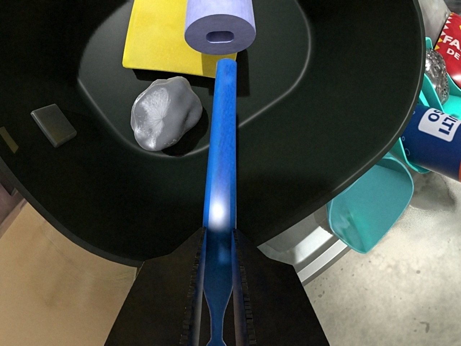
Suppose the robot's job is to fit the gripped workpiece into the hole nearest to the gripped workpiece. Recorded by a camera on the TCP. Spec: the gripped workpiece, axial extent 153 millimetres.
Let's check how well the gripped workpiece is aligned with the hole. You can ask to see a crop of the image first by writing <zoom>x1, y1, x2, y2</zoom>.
<zoom>160, 20, 280, 140</zoom>
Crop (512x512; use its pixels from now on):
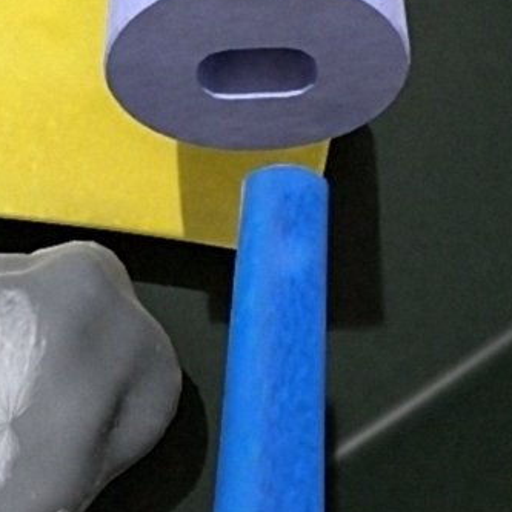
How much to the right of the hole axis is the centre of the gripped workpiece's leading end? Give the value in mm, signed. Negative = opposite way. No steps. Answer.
2.8
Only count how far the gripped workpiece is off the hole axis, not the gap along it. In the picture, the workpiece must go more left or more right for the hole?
More left
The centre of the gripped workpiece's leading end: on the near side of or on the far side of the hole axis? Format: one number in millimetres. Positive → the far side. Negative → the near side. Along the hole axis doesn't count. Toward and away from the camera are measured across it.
0.5
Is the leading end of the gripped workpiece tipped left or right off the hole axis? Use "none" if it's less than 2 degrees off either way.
Right
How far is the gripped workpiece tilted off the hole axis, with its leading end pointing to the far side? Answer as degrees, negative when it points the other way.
3.6
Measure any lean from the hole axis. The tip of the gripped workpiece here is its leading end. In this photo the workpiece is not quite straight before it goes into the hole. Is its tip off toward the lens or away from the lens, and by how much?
Away from the lens, 3.6°
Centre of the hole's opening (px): (256, 73)
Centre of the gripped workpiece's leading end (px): (285, 174)
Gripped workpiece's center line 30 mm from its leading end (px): (273, 434)
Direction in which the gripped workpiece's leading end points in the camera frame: [0.03, -0.99, 0.10]
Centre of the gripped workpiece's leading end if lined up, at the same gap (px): (259, 172)
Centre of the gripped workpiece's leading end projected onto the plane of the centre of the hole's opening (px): (281, 75)
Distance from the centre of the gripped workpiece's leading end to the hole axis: 2.8 mm
